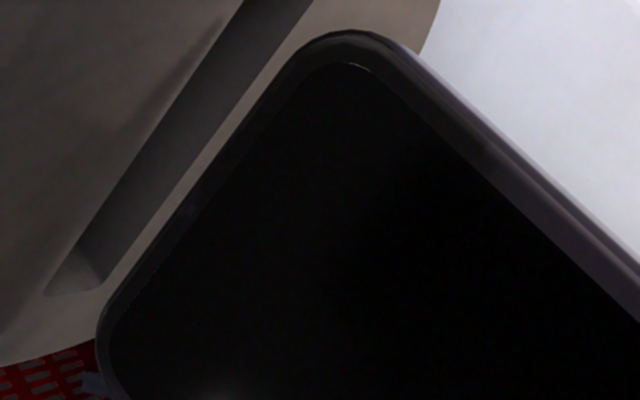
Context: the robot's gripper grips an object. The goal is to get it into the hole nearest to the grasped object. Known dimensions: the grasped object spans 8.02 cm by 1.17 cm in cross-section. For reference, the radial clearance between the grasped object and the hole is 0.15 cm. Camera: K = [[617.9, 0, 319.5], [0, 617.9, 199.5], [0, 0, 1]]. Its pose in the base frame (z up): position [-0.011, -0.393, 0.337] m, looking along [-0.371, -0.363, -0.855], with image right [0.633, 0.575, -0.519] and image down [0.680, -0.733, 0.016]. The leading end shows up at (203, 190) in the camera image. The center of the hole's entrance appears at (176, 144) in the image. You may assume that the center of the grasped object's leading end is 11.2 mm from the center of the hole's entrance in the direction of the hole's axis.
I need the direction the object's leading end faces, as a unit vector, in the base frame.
[-0.99, 0.04, 0.11]

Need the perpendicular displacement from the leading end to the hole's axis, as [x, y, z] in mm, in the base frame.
[0.0, 0.2, -1.7]

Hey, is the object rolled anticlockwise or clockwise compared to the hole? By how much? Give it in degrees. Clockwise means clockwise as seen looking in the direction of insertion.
clockwise, 1°

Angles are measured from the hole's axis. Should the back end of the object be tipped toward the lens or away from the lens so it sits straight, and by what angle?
Toward the lens, 5°

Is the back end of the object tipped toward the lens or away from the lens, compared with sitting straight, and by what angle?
Away from the lens, 5°

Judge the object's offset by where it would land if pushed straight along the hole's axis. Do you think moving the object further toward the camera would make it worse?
Yes

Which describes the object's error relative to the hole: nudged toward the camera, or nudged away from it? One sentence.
It's nudged toward the camera.

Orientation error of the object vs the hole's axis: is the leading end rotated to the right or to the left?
left

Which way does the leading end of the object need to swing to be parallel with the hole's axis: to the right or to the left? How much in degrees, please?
right, 4°

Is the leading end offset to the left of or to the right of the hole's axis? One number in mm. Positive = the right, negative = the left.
-1.1

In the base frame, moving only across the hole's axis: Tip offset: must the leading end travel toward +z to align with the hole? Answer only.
no

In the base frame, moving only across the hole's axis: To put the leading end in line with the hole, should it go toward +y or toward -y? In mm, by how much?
+y, 0.2 mm

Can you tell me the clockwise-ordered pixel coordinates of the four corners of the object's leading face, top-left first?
(303, 28), (335, 40), (129, 307), (86, 321)

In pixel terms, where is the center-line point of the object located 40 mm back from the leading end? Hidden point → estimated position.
(362, 370)

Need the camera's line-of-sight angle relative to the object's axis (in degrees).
67°

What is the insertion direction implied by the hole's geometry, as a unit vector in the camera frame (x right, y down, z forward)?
[-0.60, -0.72, 0.35]

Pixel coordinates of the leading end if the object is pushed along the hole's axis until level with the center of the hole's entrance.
(169, 145)

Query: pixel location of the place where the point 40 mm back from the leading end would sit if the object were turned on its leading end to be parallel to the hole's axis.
(347, 381)

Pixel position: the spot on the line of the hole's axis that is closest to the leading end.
(210, 189)
